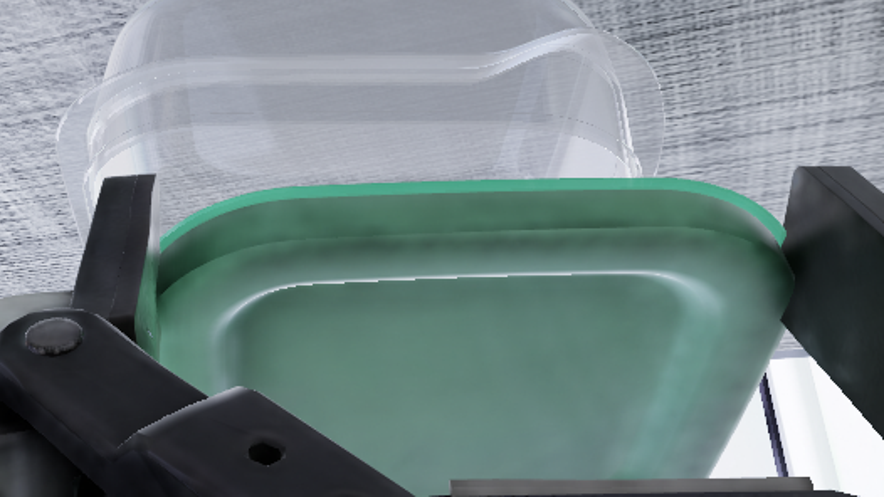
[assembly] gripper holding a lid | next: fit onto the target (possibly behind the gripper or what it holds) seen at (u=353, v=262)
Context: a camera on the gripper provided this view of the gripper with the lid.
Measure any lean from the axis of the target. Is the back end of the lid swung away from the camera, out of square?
No

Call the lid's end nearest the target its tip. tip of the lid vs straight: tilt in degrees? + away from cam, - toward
+12°

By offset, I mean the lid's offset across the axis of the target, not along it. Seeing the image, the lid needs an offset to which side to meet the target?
The left

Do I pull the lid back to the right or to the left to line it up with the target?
left

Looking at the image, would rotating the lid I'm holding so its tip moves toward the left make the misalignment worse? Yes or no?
Yes

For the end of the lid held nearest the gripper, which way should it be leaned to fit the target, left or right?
left
